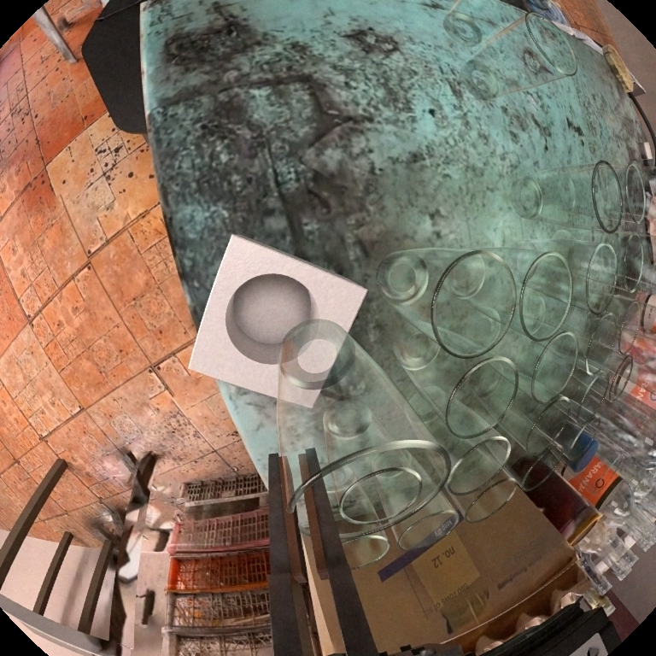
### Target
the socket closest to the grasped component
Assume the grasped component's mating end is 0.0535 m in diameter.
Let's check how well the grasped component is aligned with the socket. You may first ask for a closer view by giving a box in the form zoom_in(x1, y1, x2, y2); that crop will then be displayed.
zoom_in(160, 180, 540, 560)
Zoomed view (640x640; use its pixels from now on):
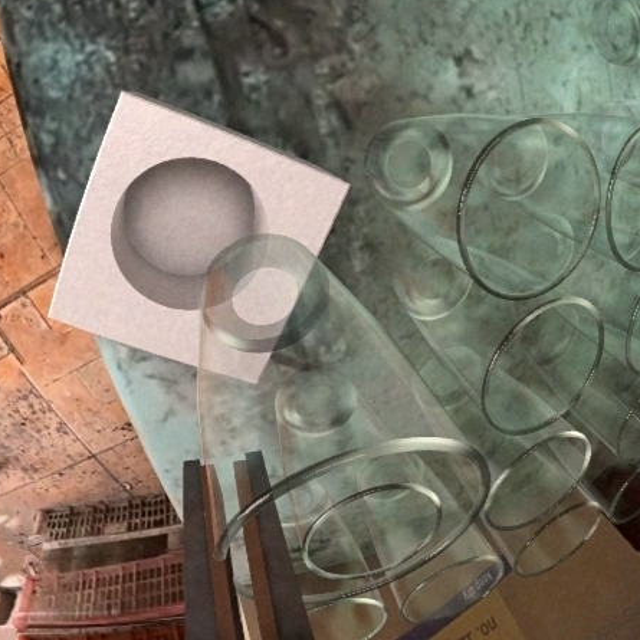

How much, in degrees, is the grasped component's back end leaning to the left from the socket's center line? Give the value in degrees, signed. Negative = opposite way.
-1

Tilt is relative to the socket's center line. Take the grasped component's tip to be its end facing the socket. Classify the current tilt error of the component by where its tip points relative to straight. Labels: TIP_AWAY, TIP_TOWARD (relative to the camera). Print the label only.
TIP_TOWARD

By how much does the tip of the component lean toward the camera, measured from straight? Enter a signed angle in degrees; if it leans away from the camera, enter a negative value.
9°

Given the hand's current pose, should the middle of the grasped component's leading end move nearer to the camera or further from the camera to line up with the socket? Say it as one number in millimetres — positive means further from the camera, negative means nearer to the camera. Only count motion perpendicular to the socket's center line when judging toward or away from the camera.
-22.8

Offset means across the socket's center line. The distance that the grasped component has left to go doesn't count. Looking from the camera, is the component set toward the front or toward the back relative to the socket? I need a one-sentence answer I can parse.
It is set toward the back.

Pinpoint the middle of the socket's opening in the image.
[189, 237]

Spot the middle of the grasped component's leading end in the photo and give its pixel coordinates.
[262, 289]

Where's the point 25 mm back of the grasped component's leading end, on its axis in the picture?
[277, 327]

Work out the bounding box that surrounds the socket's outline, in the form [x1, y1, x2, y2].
[110, 157, 268, 310]

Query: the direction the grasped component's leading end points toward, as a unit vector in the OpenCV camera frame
[-0.23, -0.43, 0.87]

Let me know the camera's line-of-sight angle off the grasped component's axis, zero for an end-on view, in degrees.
32 deg

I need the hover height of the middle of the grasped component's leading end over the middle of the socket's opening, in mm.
10.7 mm
